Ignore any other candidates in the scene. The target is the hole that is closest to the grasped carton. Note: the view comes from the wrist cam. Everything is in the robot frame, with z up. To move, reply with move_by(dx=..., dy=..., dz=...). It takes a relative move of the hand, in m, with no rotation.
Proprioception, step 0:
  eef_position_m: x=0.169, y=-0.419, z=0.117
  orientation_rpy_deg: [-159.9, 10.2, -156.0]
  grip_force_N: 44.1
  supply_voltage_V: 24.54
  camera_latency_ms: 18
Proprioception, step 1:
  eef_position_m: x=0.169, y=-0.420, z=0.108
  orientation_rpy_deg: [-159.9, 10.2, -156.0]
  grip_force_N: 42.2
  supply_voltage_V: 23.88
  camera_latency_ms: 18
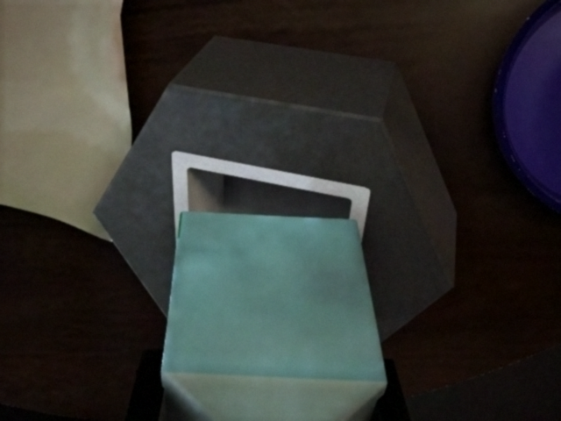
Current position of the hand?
x=0.169, y=-0.420, z=0.108
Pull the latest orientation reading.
[-159.9, 10.2, -156.0]
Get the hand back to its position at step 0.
move_by(dx=0.000, dy=0.001, dz=0.009)
